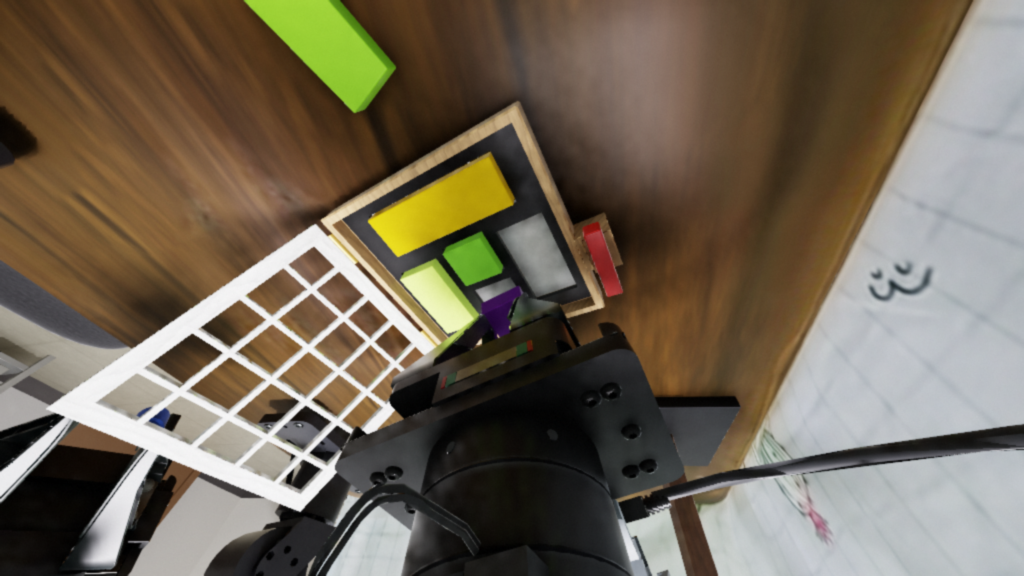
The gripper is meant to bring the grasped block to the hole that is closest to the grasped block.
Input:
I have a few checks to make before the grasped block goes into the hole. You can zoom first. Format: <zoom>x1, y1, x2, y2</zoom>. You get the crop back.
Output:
<zoom>440, 220, 570, 350</zoom>
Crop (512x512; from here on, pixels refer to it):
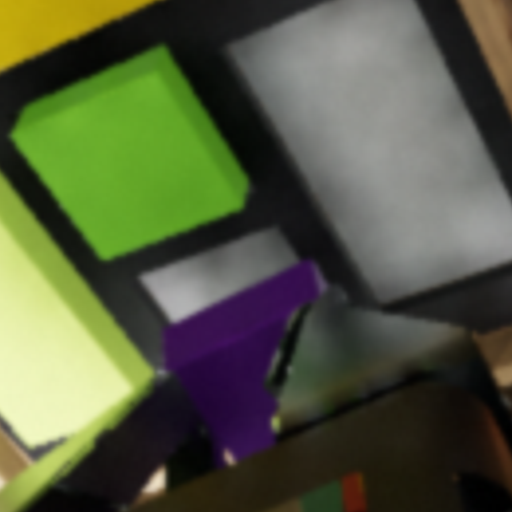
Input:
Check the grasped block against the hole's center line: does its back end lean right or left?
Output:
right
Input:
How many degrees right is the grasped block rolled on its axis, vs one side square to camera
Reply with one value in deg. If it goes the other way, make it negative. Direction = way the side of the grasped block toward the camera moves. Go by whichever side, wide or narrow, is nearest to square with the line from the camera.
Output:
-21
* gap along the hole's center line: 15 mm
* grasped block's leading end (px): (273, 347)
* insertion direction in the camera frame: [0.08, -0.62, 0.78]
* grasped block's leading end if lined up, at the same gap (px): (232, 371)
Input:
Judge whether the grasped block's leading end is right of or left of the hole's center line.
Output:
right
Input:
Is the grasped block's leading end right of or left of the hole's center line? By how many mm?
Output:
right, 6 mm
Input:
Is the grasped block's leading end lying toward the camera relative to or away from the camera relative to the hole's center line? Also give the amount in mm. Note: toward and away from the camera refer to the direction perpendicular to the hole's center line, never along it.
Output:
toward, 7 mm
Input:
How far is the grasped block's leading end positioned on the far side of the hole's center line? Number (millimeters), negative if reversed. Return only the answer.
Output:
-7
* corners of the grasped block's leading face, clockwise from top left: (159, 327), (310, 255), (381, 366), (240, 430)
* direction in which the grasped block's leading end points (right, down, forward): [-0.11, -0.59, 0.80]
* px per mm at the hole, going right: 5.6
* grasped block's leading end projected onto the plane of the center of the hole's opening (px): (280, 290)
